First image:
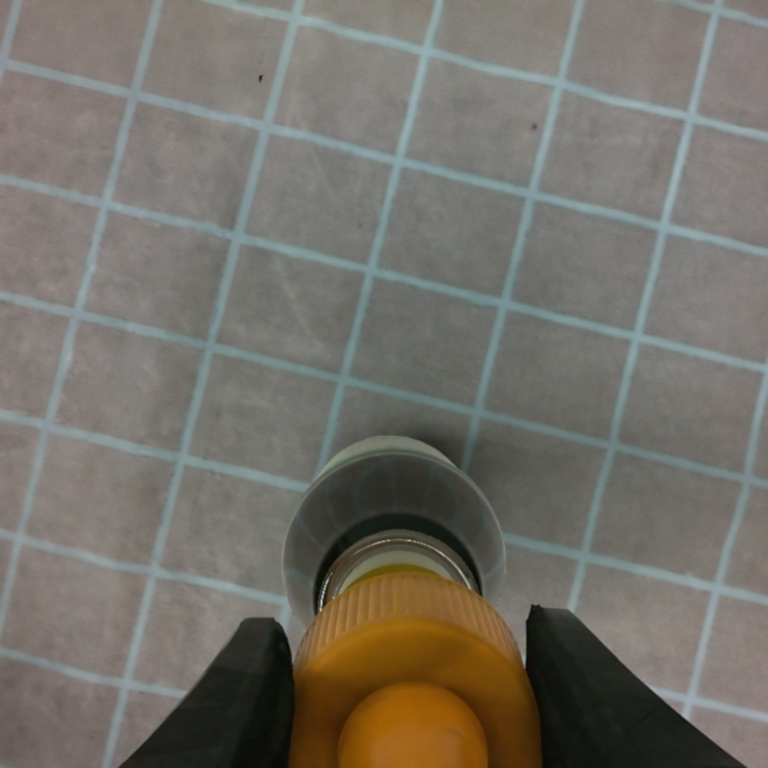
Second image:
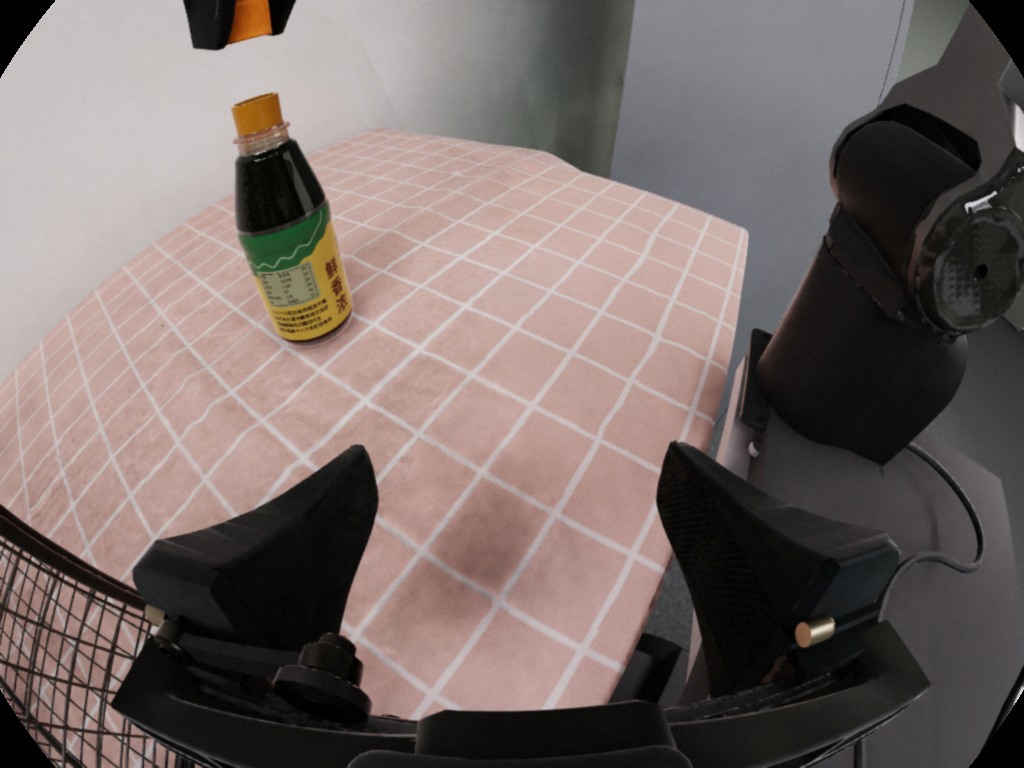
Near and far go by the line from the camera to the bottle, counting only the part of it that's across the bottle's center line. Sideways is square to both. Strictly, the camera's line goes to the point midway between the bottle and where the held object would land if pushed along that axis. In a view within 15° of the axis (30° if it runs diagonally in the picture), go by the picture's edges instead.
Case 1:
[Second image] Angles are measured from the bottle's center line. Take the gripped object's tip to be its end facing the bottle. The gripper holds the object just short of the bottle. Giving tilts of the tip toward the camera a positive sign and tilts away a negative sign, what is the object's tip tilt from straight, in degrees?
-2°

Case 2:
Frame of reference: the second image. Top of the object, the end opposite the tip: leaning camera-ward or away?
Camera-ward

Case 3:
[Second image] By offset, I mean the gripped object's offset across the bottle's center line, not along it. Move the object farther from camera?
No

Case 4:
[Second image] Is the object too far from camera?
Yes

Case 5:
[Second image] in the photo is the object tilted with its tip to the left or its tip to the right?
left

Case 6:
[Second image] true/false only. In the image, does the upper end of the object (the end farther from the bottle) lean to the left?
false

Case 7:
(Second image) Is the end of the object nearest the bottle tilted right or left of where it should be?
left

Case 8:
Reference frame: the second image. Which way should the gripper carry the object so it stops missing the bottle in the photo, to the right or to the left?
It should carry it to the right.

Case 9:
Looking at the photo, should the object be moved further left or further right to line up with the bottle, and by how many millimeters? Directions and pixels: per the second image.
Further right, 2 mm

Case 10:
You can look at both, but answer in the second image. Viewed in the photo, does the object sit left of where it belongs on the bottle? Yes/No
Yes
